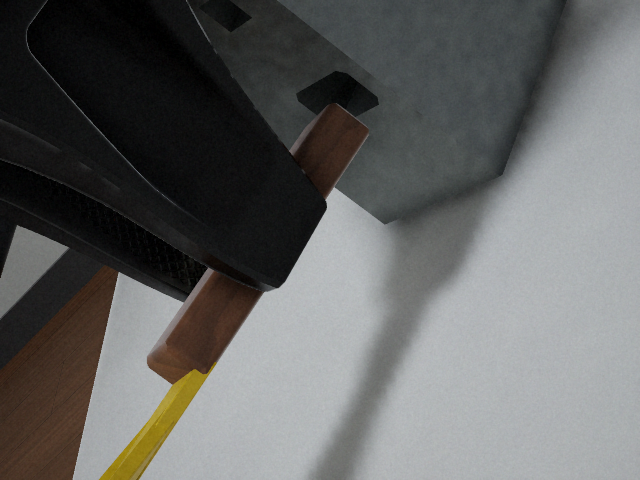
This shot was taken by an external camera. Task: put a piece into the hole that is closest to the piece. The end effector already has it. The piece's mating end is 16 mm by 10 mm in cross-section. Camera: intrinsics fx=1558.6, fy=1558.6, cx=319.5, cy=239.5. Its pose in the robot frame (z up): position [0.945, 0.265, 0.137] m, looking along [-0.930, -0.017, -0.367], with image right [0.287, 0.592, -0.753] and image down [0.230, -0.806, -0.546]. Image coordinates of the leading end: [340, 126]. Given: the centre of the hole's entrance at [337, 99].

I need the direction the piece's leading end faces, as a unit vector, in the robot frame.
[-0.43, 0.89, -0.12]
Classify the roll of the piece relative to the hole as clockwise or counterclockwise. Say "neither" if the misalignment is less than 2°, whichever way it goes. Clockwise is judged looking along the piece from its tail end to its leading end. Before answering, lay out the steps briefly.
Across its leading end, its midline runs from [320, 110] to [359, 141]
Matched to the hole, that would run from [322, 109] to [357, 142]
So it's rolled about 12° counterclockwise
Final answer: counterclockwise
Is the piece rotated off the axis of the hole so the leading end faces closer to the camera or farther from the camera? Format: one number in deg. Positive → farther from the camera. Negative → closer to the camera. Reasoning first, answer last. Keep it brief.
If it were straight, the piece would be seen about 57° from end-on
It's seen about 61° from end-on
Its tail end leans 61 - 57 = 4° farther from the camera, so its leading end points closer to the camera
Final answer: -4
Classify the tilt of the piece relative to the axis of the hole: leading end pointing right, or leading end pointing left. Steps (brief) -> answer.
Leading end at [340, 126]
50 mm back along its center line: [207, 320]
If it were straight, that would be at [248, 334]
The difference has a component of 42.6 px left
At about 5.41 px/mm, that's 42.6 / 5.41 = 7.9 mm
Its tail end leans asin(7.9 / 50) = 9° that way, so its leading end points right
Final answer: right
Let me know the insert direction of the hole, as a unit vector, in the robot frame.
[-0.54, 0.84, 0.00]
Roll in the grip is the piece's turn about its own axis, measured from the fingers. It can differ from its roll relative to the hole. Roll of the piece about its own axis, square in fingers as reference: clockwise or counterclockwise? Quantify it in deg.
10° counterclockwise
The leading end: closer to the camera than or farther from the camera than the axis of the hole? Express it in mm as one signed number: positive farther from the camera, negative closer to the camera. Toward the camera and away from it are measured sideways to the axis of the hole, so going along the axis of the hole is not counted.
-1.5
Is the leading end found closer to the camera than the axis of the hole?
yes
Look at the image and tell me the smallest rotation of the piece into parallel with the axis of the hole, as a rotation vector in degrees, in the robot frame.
[6, 4, 7]
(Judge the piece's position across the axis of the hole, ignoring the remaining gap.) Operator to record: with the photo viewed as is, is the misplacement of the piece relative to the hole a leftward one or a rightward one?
Rightward
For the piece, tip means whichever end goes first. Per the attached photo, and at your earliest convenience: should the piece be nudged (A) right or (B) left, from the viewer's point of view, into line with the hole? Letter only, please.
B
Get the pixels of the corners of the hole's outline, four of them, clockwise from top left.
[291, 96], [340, 68], [383, 102], [333, 128]
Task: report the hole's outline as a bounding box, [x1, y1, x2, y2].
[291, 68, 383, 128]
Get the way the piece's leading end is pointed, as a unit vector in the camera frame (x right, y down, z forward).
[0.50, -0.75, 0.43]
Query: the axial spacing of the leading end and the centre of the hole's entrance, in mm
6.7
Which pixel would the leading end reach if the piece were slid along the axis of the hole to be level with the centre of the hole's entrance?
[351, 100]
